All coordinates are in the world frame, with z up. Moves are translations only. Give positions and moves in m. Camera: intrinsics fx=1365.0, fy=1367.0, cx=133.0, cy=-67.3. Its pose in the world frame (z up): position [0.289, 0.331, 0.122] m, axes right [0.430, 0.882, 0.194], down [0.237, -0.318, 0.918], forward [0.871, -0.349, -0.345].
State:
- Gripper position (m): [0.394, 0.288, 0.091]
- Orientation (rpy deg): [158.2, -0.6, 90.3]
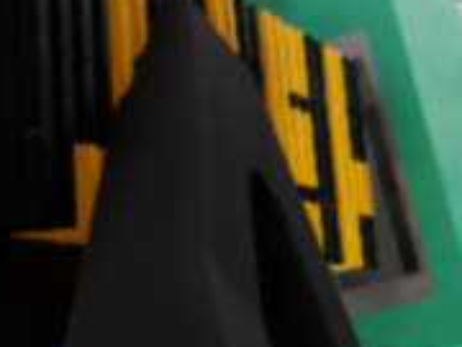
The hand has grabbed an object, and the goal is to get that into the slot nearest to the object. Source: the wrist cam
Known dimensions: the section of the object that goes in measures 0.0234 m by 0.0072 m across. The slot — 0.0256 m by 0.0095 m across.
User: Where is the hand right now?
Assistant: [0.394, 0.288, 0.091]

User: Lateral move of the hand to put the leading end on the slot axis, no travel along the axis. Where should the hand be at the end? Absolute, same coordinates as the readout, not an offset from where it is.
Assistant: [0.394, 0.288, 0.091]
